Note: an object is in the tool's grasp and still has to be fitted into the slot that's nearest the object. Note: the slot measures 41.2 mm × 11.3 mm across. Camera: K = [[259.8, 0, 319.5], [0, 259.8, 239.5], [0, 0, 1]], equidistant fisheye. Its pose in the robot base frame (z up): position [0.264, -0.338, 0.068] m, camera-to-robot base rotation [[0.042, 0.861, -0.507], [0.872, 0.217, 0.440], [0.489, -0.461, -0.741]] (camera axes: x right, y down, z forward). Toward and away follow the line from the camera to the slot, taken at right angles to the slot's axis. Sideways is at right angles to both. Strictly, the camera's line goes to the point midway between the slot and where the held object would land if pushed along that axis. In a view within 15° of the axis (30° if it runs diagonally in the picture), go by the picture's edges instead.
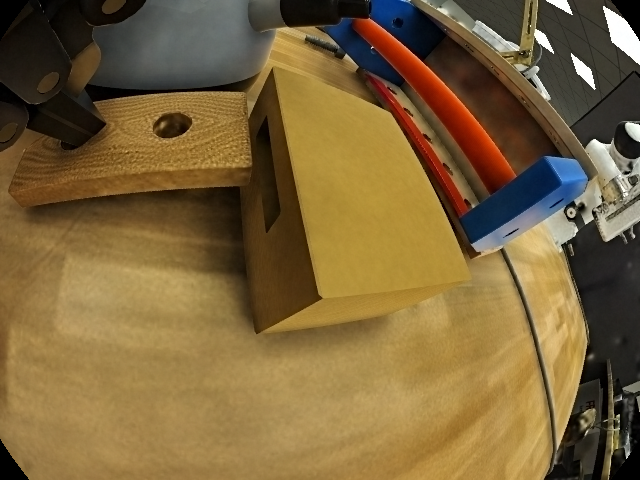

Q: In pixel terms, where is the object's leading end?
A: (247, 133)

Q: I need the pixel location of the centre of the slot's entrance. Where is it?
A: (265, 166)

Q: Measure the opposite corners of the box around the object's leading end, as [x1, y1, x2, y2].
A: [243, 91, 254, 186]

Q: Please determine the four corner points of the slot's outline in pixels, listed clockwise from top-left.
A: (266, 113), (281, 212), (266, 234), (255, 137)

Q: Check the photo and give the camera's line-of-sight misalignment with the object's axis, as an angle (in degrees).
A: 83 degrees

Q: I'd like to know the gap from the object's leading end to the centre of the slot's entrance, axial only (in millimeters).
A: 4.3 mm

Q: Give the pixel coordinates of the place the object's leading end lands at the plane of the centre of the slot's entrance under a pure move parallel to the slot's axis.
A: (258, 135)

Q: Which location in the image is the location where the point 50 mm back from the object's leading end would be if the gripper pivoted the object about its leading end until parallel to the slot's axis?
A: (109, 116)

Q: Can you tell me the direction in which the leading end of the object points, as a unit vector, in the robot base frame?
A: [-0.22, 0.96, 0.19]

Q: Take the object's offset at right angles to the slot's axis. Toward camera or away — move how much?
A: 15.7 mm toward the camera.

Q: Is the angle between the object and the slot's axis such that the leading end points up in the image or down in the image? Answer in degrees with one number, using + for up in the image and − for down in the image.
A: 10

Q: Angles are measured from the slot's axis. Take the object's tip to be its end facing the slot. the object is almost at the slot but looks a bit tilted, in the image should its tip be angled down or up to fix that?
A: its tip should be angled down.

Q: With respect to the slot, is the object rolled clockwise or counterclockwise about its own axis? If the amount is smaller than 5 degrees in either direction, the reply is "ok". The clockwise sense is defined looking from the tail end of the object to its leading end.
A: ok

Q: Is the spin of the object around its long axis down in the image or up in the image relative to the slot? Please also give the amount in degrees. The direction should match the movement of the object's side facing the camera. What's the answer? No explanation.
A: Down, 2 degrees

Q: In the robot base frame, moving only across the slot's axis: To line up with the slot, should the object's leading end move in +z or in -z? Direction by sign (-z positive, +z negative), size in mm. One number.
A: -2.9

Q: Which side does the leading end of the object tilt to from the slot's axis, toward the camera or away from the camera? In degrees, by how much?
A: Toward, 6 degrees

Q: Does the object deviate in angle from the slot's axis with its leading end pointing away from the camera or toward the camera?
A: Toward

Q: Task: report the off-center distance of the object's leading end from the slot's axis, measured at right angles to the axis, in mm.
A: 18.5 mm
